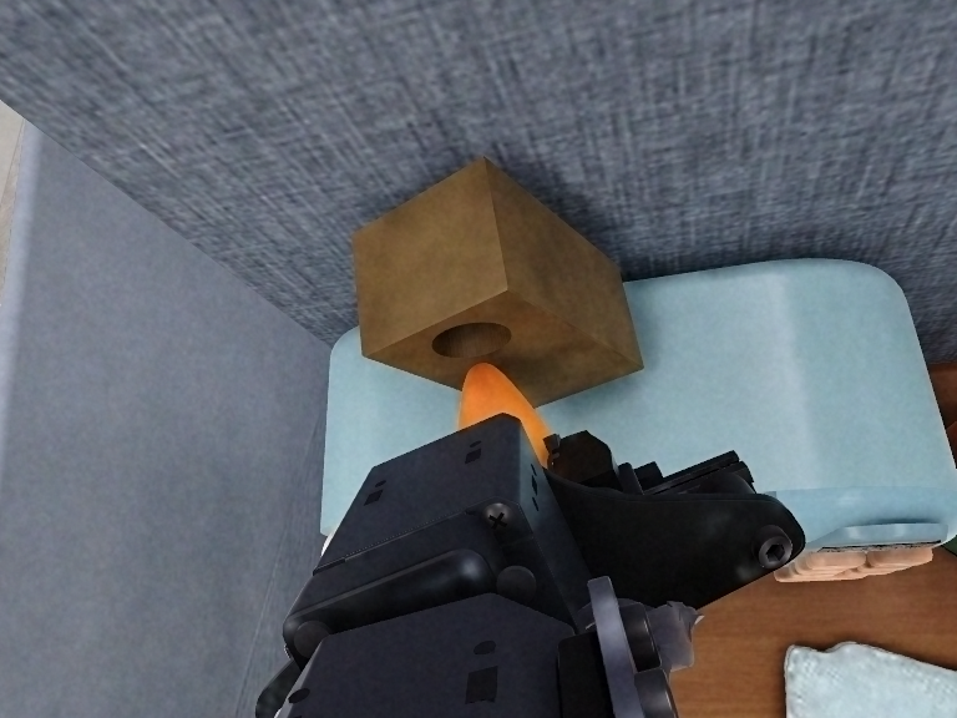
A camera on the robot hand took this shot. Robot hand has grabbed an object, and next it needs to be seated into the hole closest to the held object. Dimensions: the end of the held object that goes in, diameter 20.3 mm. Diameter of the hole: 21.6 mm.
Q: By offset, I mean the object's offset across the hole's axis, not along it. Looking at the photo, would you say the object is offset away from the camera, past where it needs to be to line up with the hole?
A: Yes
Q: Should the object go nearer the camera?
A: Yes
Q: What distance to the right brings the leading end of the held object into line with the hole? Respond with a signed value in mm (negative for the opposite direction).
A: -0.9
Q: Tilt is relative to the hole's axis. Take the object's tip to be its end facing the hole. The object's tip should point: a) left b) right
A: b
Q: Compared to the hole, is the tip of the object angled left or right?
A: Left.
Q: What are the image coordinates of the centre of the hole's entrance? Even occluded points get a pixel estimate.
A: [471, 340]
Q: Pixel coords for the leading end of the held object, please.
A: [478, 364]
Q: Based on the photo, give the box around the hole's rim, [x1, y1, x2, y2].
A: [431, 322, 511, 357]
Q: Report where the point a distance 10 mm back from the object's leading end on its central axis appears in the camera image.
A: [488, 397]
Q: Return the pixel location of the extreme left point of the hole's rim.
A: [431, 347]
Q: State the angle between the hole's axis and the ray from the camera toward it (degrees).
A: 65°
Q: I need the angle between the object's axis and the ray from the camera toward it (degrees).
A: 67°
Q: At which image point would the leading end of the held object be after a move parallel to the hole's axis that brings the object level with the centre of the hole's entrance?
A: [476, 352]
